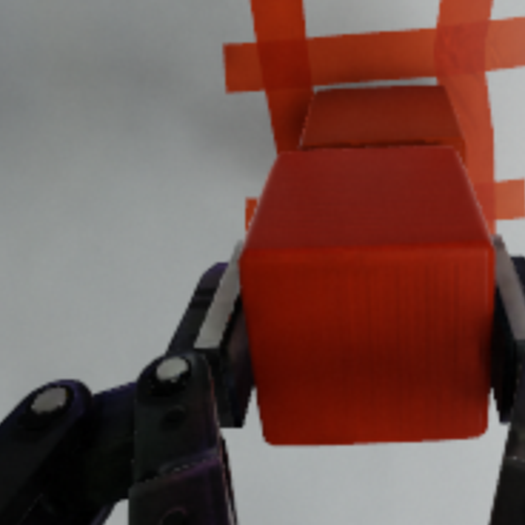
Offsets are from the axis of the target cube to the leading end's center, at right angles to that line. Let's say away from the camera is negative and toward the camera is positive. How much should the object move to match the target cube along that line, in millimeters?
-2.5 mm

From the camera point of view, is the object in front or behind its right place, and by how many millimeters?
In front, 2.5 mm

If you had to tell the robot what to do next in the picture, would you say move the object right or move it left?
I'd say move it right.

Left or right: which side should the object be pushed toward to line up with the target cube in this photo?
right

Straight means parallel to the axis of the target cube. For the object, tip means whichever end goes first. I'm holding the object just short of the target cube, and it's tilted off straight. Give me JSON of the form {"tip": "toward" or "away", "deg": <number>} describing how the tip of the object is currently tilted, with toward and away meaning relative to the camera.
{"tip": "away", "deg": 3}

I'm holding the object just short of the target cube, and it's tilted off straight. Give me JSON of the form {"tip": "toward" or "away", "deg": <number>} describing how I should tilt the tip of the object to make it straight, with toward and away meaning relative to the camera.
{"tip": "toward", "deg": 3}
